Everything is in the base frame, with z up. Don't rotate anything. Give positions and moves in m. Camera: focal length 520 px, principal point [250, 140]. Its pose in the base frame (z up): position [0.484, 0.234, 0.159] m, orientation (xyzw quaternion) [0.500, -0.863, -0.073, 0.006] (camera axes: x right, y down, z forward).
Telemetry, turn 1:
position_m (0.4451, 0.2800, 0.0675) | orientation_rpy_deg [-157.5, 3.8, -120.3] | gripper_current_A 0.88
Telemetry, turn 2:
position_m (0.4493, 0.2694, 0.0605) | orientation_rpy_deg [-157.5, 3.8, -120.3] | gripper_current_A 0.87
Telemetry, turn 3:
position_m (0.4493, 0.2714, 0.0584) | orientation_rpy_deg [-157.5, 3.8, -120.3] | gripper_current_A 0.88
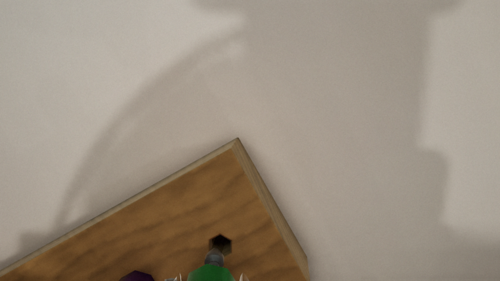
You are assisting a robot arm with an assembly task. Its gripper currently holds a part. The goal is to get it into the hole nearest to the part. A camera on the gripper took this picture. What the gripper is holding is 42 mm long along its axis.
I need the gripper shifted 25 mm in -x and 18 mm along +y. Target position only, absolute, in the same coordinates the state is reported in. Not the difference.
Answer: (0.4243, 0.2894, 0.0584)
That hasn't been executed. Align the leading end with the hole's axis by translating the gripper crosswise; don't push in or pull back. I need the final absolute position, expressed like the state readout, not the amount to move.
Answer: (0.4469, 0.2731, 0.0584)
